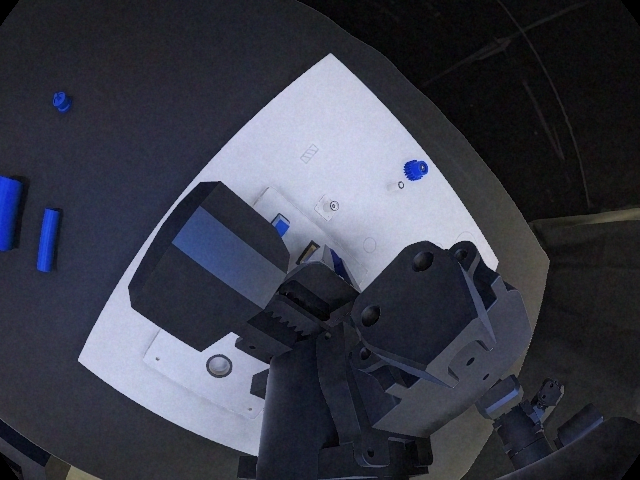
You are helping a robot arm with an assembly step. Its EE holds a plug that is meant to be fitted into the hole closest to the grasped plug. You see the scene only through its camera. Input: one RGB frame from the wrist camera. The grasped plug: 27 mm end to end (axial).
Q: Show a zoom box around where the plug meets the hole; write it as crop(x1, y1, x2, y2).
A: crop(270, 230, 370, 330)
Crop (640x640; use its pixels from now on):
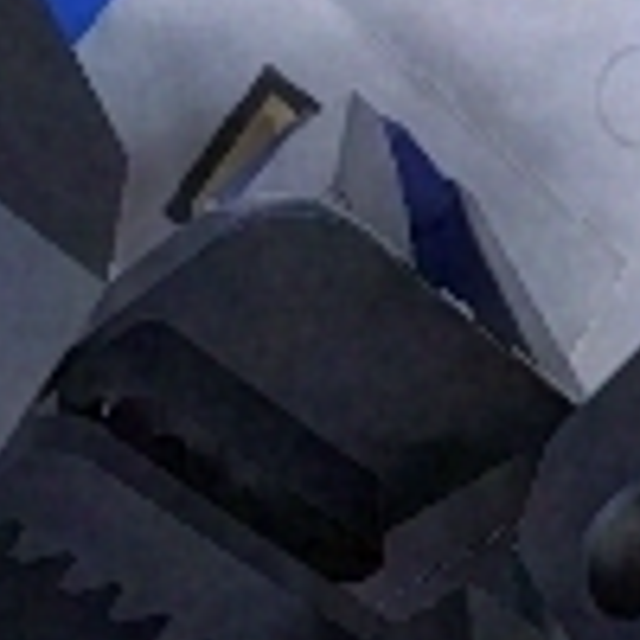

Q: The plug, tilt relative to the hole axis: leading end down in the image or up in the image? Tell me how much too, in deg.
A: Hard to tell from this view: somewhere between 32° up and 1° up. I'd look again from closer, or from another side.
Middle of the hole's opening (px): [257, 172]

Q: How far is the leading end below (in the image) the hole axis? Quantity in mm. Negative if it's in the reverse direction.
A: -0.1
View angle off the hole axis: 22°
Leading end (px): [277, 174]
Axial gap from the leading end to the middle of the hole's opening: 10.5 mm
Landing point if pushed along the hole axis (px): [246, 169]
